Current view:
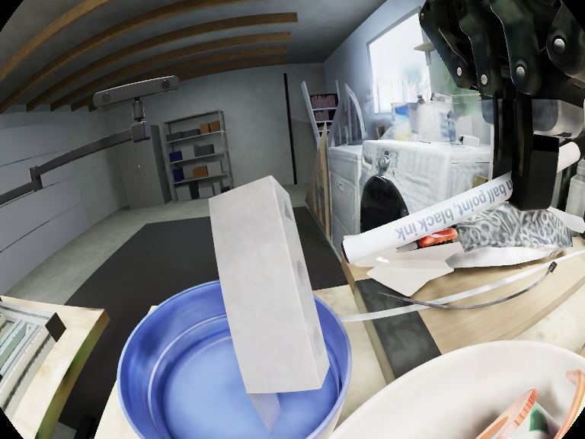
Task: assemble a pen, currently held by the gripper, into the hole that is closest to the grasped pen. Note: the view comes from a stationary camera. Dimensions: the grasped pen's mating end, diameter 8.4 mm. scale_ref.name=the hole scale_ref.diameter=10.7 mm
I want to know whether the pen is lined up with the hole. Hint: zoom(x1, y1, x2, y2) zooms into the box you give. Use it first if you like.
zoom(270, 170, 470, 370)
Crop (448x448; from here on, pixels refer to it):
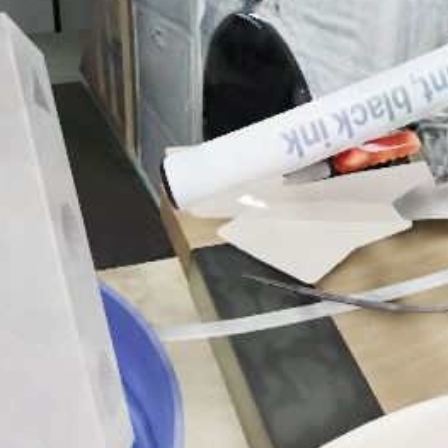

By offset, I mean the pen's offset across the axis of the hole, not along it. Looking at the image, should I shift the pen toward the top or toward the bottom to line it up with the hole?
Shift it toward the bottom of the image.

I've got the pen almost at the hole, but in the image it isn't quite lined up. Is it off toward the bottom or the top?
top

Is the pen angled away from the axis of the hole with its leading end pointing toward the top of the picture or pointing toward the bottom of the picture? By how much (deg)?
3 degrees down

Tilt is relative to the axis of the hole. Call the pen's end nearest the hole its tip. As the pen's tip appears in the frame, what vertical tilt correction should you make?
Tip tilted up

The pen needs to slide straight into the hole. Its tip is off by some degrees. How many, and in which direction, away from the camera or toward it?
5 degrees, away from the camera.

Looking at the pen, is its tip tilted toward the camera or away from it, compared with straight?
away

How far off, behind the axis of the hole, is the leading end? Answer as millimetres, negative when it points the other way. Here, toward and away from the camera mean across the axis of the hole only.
1.7

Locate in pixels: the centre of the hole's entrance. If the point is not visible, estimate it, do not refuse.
[73, 236]

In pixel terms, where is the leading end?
[166, 186]

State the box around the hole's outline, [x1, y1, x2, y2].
[61, 202, 84, 271]

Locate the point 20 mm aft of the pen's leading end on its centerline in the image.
[292, 140]

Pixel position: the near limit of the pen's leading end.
[162, 187]

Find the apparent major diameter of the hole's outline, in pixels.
71

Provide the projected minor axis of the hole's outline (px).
16

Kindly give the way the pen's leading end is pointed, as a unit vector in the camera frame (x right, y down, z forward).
[-0.89, 0.35, 0.28]

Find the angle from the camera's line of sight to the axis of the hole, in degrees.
77

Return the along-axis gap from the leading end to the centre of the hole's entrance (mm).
15.3

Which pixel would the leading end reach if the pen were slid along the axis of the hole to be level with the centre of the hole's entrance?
[70, 213]

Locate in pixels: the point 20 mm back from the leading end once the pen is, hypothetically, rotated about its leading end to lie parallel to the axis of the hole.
[293, 148]
